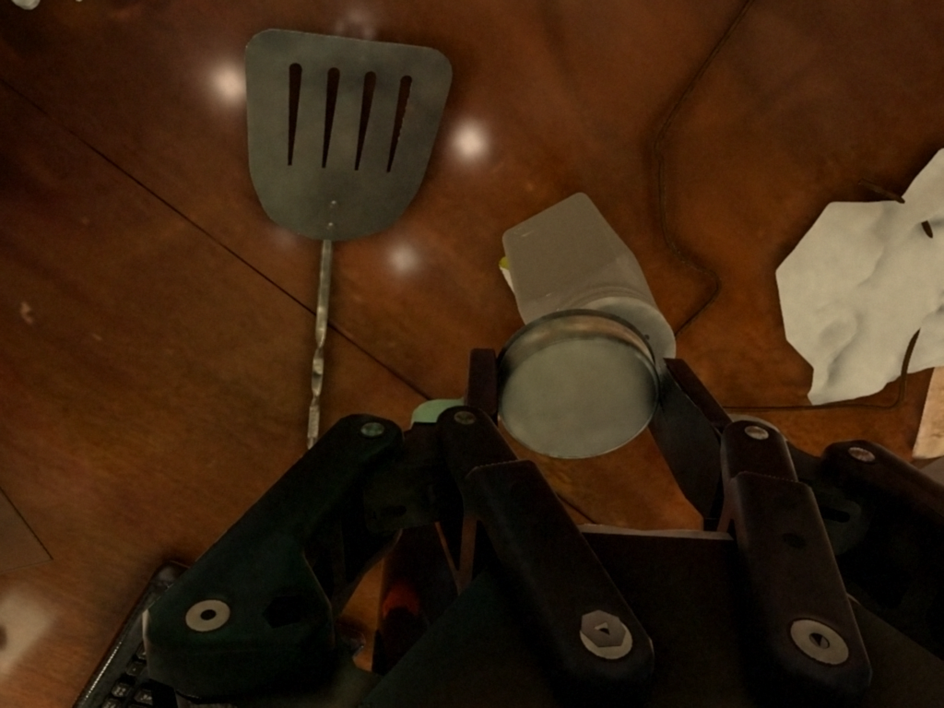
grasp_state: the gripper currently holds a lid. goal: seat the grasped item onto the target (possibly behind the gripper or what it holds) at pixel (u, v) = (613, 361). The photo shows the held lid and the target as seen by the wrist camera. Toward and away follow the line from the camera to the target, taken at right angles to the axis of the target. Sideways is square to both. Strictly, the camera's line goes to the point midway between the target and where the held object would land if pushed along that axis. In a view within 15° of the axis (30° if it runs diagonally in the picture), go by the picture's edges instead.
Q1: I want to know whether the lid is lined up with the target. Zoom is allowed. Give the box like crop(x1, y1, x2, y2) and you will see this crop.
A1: crop(370, 120, 790, 540)
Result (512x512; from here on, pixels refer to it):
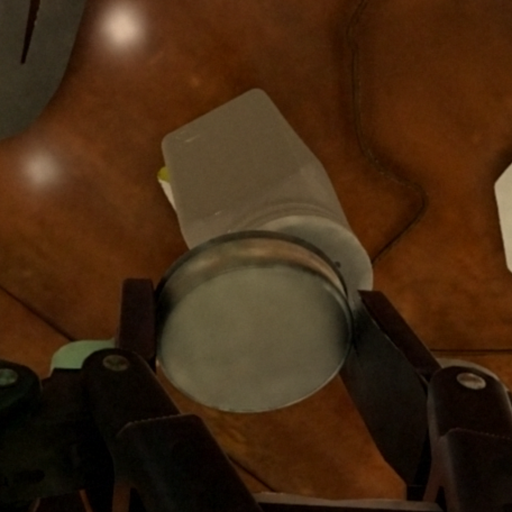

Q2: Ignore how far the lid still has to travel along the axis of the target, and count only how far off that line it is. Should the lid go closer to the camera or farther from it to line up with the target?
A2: Farther

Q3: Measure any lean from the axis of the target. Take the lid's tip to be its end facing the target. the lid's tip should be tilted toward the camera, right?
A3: no

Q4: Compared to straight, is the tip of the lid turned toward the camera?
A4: Yes

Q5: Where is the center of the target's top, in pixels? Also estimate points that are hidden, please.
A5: (297,294)

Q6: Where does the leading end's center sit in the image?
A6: (247,312)

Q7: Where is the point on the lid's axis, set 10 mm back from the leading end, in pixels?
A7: (253,340)

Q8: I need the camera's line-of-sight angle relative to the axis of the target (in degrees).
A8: 33°

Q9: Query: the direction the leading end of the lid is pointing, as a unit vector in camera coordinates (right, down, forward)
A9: [0.02, -0.59, 0.81]

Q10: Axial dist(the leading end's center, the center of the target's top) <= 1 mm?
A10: no

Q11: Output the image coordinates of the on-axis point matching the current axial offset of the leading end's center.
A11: (316,330)

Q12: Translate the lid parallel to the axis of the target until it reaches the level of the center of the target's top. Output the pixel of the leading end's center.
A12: (234,276)

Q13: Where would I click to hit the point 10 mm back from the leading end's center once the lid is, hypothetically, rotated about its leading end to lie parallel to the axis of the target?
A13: (256,336)
